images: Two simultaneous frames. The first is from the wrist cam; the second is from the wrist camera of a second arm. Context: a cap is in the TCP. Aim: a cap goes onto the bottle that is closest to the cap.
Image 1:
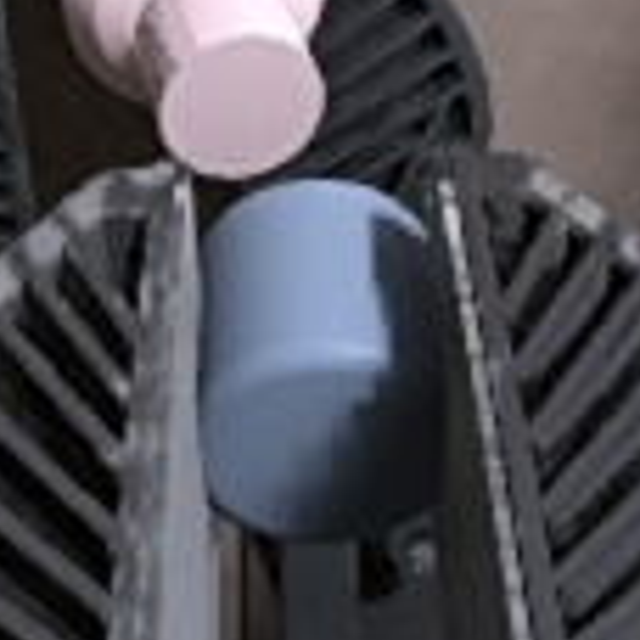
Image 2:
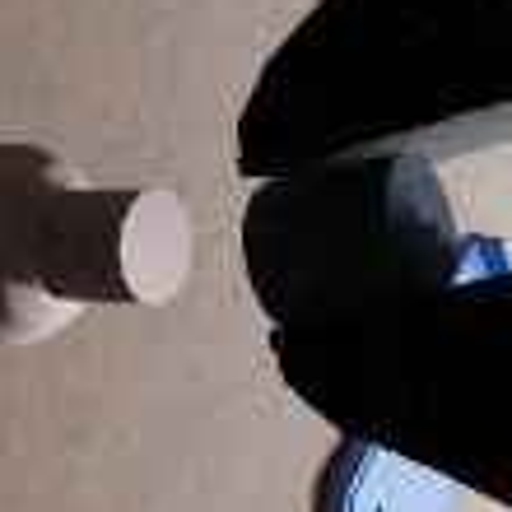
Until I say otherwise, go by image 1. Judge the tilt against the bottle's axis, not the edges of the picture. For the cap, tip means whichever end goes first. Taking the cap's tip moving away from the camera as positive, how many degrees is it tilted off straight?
5°
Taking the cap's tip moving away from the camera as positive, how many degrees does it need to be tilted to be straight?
-5°
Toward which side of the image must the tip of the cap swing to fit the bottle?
Left
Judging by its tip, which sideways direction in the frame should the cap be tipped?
Left
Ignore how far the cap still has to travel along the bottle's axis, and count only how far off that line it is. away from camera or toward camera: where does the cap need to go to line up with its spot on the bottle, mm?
toward camera, 2 mm
